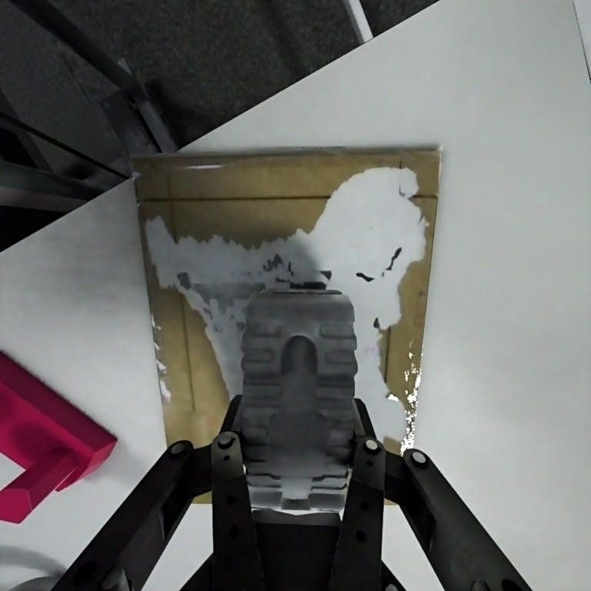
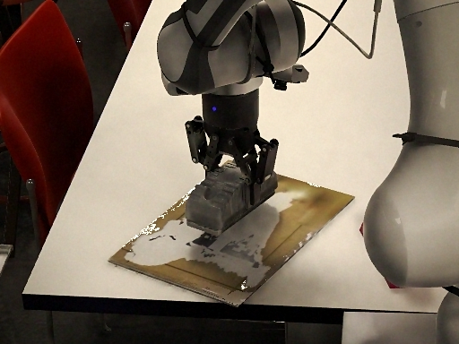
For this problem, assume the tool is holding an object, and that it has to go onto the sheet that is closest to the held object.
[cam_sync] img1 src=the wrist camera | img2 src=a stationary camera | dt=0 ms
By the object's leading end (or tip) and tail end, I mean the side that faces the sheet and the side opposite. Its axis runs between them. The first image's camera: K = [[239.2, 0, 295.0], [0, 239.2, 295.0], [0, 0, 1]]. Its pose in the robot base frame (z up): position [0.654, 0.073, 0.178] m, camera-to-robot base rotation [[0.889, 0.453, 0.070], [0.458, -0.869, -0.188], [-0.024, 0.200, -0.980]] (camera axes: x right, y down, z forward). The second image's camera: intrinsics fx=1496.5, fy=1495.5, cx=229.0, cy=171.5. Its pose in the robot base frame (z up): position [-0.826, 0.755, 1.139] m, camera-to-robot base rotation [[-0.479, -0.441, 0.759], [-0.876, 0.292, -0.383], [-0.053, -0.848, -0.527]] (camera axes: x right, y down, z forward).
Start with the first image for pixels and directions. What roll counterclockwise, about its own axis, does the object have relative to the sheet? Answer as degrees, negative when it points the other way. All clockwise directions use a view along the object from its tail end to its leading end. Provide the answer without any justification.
-1

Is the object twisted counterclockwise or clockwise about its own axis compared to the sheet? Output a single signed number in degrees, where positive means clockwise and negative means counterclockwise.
1

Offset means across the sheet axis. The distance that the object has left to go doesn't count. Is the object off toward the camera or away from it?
away

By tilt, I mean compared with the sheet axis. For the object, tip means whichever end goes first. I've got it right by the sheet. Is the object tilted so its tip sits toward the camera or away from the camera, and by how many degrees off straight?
Tip toward the camera, 4°

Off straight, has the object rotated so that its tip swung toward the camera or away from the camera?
Toward the camera

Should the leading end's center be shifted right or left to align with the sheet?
left

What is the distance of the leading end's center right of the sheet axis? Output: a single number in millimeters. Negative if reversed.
11.7
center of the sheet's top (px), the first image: (286, 355)
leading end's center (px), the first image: (299, 383)
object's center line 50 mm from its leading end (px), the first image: (299, 444)
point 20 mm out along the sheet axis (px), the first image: (284, 367)
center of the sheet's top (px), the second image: (233, 227)
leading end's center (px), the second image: (231, 208)
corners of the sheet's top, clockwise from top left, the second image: (105, 260), (229, 158), (355, 196), (238, 308)
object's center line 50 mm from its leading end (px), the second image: (230, 176)
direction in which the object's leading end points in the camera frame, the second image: [0.02, 0.88, 0.48]
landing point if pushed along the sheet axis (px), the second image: (232, 220)
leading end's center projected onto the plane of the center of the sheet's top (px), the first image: (299, 370)

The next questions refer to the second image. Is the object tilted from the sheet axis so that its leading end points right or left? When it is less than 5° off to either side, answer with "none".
none

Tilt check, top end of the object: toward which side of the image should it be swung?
Left

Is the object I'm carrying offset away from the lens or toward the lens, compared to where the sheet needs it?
It's offset away from the lens.

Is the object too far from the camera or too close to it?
Too far from the camera, by 16.4 mm.
